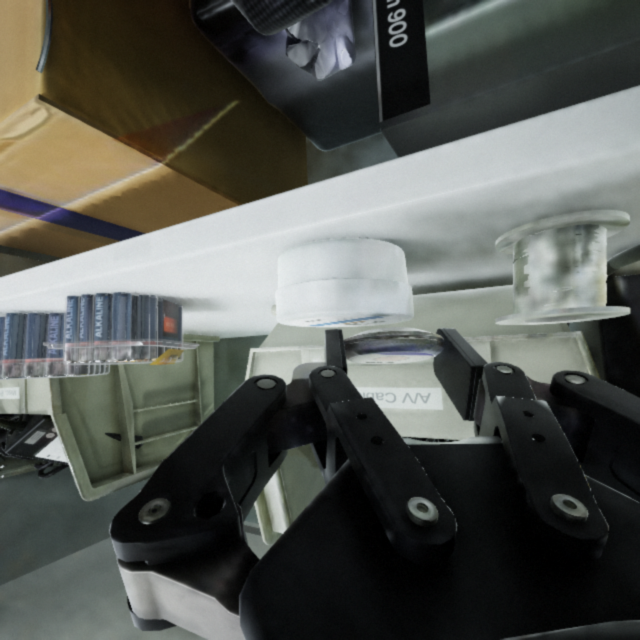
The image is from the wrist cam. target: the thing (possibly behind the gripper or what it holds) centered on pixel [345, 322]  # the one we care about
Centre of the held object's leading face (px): [389, 333]
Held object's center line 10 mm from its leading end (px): [390, 357]
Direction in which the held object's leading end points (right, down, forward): [-0.02, -0.97, 0.25]
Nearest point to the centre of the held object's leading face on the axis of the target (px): [346, 335]
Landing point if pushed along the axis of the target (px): [388, 320]
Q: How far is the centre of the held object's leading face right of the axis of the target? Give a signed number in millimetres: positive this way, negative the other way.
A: 18.4
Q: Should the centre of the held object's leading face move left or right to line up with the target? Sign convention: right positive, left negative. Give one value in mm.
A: -18.4
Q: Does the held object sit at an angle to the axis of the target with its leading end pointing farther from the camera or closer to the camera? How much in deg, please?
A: 8° farther
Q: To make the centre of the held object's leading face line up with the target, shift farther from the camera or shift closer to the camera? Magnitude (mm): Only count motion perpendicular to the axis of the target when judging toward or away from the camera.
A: Can't tell exactly from this view: probably between 12.0 mm closer and 4.0 mm farther. I'd look again from closer, or from another side.
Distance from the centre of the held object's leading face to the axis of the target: 18.5 mm
